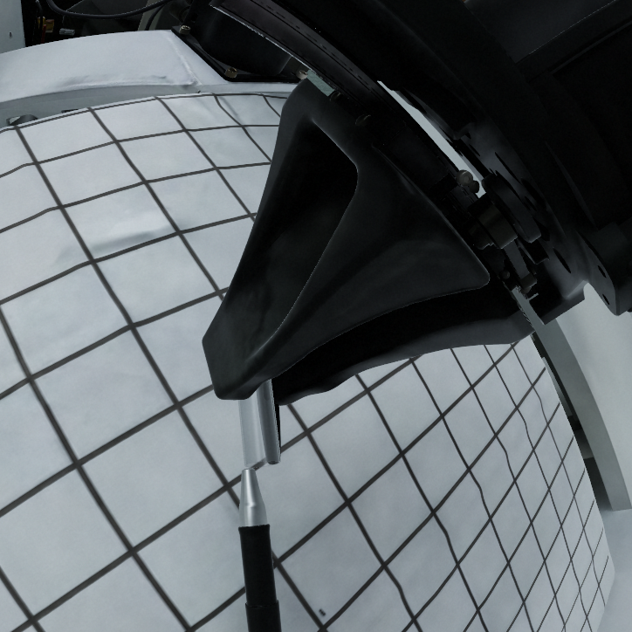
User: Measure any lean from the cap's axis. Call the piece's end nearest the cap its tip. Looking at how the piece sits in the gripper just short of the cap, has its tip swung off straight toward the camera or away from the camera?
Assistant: Its tip has swung 4.4° toward the camera.

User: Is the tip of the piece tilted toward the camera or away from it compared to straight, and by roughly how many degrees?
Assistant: Toward the camera, 4.4°

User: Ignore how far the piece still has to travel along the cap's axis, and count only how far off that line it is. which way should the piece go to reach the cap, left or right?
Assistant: right

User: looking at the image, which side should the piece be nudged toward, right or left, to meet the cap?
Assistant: right
